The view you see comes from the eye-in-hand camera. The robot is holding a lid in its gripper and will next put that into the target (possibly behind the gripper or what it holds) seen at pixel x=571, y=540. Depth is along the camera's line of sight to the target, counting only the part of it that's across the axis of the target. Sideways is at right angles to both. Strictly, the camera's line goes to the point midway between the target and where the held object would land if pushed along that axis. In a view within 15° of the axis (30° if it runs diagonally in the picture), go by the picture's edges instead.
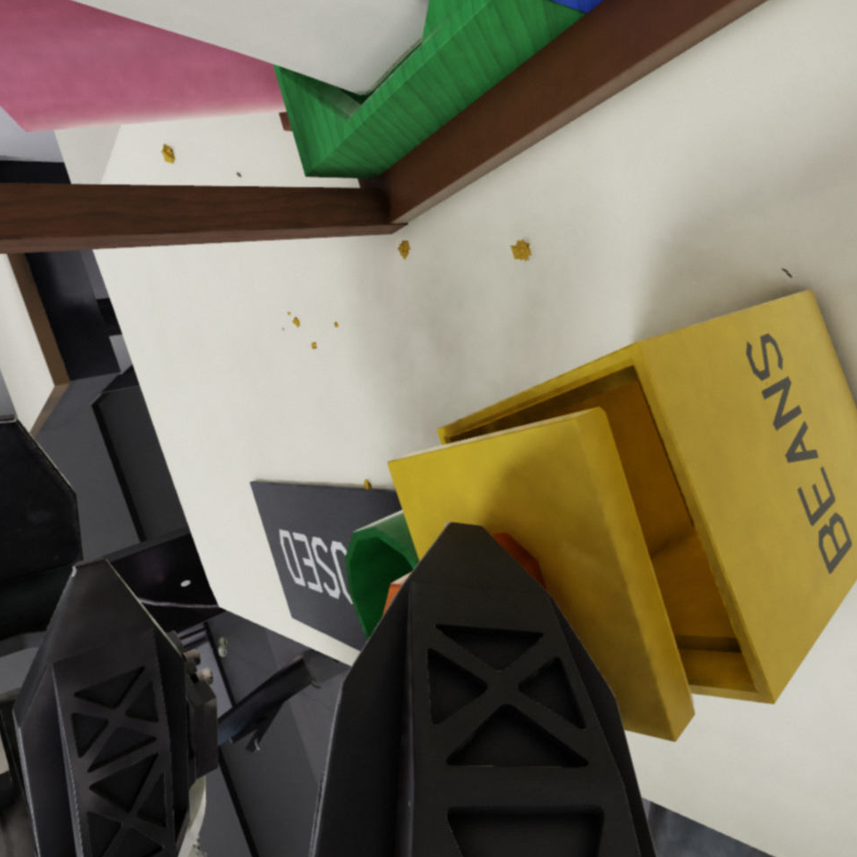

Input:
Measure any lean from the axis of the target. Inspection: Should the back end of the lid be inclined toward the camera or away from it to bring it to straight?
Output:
The back end should be inclined 3° away from the camera.
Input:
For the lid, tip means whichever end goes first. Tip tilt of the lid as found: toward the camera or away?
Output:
As found, the tip is tilted 3° away from the camera.
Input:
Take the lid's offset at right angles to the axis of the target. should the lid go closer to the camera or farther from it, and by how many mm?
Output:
closer to the camera, 5.2 mm
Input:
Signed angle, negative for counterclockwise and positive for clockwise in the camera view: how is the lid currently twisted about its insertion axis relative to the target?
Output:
5°
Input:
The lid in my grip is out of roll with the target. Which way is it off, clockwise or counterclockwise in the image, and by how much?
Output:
Clockwise, by 5°.
